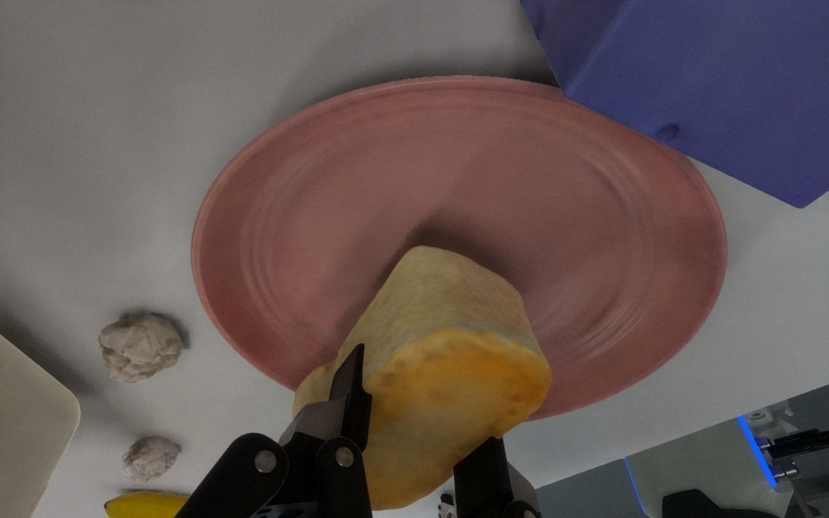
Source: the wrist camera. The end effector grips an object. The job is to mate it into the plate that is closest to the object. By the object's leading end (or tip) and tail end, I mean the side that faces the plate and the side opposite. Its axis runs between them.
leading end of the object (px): (402, 359)
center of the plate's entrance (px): (446, 325)

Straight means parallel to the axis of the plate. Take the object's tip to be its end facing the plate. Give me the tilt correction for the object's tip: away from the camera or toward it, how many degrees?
Toward the camera, 10.7°

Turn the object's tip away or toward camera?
toward
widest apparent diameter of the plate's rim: 520 px
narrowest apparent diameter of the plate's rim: 335 px
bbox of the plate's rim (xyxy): [198, 90, 718, 426]
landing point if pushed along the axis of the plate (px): (403, 336)
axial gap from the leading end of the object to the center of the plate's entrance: 11 mm

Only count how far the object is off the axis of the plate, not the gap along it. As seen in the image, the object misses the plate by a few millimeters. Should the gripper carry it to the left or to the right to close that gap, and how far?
To the right, 17 mm

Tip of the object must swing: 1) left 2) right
2

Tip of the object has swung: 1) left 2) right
1
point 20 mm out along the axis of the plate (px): (447, 369)

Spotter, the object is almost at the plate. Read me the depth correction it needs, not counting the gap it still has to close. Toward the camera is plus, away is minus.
+10 mm

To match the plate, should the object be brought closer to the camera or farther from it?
Closer
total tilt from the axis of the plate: 11.8°
